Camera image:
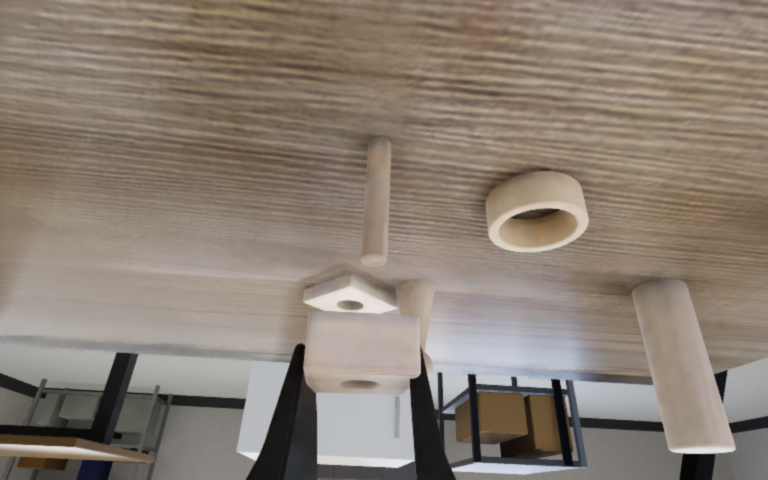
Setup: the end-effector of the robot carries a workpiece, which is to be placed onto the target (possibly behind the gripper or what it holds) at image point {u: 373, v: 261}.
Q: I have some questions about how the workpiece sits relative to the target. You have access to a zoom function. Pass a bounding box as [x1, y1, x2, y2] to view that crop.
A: [310, 230, 510, 430]
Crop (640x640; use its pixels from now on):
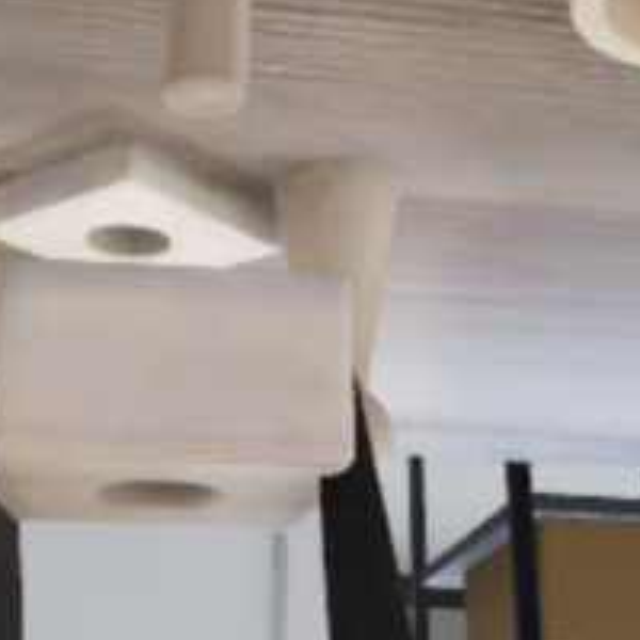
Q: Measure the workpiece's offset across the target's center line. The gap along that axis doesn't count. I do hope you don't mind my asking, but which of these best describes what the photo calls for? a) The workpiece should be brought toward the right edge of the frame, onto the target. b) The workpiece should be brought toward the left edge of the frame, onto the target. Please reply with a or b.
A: a
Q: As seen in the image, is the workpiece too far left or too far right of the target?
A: Too far left
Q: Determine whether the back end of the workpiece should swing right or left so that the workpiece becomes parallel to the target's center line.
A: Left
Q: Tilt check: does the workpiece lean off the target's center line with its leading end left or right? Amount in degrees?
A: Left, 1.9°
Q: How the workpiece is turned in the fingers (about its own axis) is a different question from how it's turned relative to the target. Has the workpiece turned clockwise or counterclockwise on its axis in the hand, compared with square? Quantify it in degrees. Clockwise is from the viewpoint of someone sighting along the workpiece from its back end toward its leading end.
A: Clockwise, 11.4°
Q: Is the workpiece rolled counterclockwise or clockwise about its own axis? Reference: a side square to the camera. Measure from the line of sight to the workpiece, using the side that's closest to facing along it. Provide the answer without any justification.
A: Clockwise
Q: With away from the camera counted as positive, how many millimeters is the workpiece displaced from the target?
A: -3 mm
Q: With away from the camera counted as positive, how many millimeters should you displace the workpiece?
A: 3 mm
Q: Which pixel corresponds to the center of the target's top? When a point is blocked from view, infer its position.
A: (204, 100)
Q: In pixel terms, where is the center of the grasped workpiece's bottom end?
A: (162, 317)
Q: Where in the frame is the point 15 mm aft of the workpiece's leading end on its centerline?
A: (158, 485)
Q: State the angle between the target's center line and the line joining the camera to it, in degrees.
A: 62.8°
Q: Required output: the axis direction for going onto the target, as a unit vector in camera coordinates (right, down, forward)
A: [0.03, -0.87, 0.50]
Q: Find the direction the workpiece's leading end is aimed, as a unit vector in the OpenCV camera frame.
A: [0.00, -0.87, 0.49]
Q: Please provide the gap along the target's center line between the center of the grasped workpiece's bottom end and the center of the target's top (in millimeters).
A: 24 mm
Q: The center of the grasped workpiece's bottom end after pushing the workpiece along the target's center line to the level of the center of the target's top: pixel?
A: (177, 85)
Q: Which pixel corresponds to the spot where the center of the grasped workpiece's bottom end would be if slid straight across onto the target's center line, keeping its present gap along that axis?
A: (192, 329)
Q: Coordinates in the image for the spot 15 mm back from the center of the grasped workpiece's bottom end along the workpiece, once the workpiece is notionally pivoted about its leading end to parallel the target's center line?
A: (152, 485)
